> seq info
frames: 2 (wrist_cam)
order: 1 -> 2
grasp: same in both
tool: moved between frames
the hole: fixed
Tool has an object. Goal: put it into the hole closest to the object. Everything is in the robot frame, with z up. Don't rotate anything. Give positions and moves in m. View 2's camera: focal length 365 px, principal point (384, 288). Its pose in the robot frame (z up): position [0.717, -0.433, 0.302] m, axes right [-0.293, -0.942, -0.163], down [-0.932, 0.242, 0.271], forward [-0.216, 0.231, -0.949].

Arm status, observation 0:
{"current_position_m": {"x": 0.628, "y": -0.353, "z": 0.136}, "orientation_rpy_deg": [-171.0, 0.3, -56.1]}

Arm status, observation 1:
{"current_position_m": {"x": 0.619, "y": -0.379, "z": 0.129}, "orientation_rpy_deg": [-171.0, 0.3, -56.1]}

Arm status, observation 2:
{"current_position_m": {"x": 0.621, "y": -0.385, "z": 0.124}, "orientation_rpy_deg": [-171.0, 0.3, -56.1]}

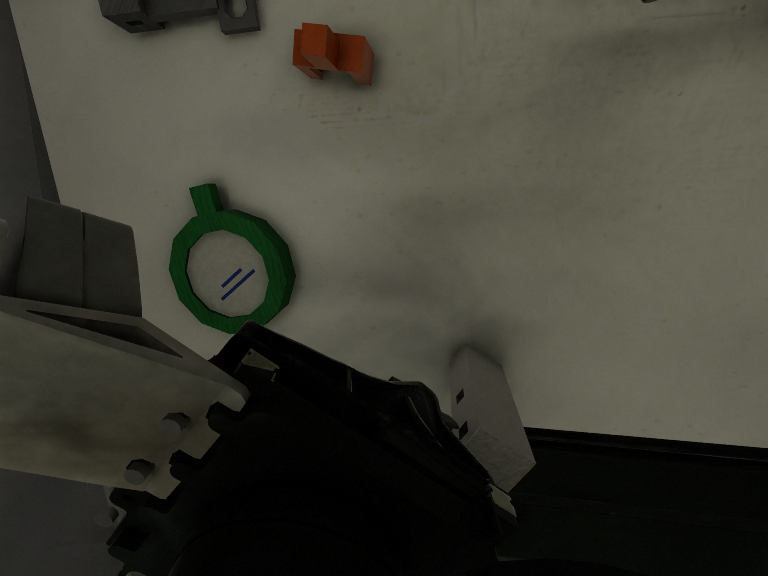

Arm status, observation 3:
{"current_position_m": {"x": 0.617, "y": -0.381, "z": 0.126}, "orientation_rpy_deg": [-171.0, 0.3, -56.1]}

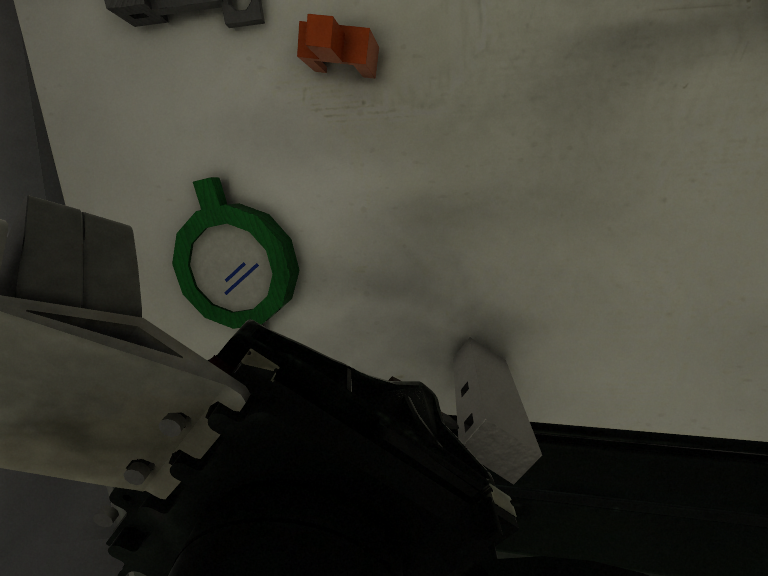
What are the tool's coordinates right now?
{"x": 0.617, "y": -0.381, "z": 0.126}
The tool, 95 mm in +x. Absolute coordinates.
{"x": 0.712, "y": -0.381, "z": 0.126}
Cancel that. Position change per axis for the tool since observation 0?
{"x": -0.011, "y": -0.028, "z": -0.010}
